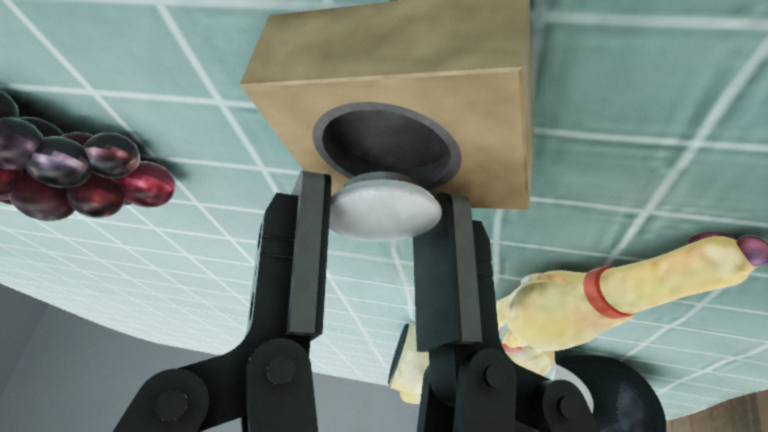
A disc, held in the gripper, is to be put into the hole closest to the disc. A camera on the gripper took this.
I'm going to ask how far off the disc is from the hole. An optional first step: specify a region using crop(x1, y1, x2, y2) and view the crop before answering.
crop(290, 40, 540, 290)
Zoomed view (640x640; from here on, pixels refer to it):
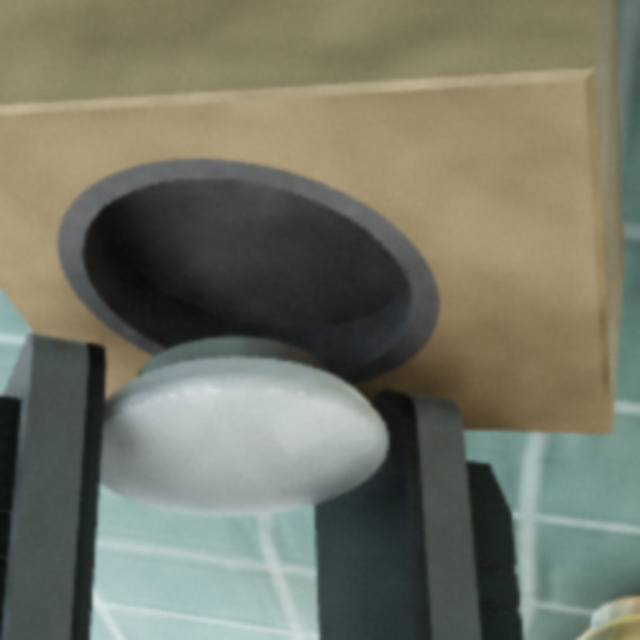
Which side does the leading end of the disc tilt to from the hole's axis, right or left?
left
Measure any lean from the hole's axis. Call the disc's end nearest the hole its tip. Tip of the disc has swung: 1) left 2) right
1
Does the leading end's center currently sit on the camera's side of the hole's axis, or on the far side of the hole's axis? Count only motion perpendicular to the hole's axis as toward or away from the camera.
far side
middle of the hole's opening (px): (245, 289)
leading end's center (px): (232, 386)
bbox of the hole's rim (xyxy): [83, 178, 411, 377]
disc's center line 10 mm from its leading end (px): (234, 479)
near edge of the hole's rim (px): (268, 186)
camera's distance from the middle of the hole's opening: 12.1 cm
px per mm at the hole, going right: 10.3
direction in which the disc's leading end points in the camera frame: [-0.02, -0.91, 0.42]
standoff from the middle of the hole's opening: 7.5 mm
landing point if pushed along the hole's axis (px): (247, 322)
